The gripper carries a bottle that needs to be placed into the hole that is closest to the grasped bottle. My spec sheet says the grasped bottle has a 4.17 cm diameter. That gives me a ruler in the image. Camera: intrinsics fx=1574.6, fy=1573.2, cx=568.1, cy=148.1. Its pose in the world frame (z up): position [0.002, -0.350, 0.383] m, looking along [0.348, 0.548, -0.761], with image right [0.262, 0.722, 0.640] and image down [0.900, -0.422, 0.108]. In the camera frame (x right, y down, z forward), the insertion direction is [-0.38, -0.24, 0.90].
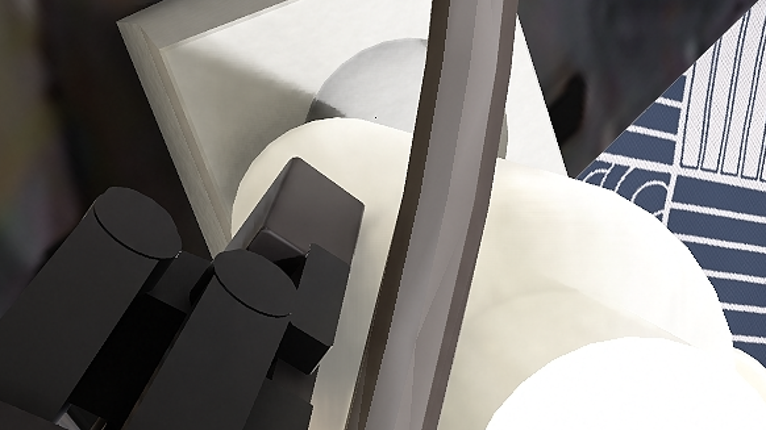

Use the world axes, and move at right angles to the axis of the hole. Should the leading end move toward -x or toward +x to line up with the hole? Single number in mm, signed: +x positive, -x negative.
-7.8
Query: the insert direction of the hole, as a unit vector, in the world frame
[0.00, 0.32, -0.95]
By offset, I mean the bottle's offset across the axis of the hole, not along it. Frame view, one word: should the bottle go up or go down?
up
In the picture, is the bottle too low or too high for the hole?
It's too low in the picture.
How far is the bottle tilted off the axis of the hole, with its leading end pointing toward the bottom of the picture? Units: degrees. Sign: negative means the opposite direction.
11.6
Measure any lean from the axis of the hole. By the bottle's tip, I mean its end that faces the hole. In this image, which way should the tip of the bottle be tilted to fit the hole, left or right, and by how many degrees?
Left, 7.8 degrees
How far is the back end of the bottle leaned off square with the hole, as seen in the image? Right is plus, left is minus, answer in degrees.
-7.8°
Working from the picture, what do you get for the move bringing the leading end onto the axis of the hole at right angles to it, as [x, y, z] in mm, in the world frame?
[-7.8, 18.1, 6.1]
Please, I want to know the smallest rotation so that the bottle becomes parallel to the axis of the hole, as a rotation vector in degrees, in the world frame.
[-4, 13, 4]
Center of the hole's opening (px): [407, 143]
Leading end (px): [341, 225]
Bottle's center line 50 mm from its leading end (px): [370, 254]
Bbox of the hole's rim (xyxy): [301, 38, 508, 246]
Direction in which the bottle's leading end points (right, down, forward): [-0.24, -0.05, 0.97]
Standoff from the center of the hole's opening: 8.1 mm
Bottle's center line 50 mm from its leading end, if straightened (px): [415, 309]
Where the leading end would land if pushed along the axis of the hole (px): [331, 213]
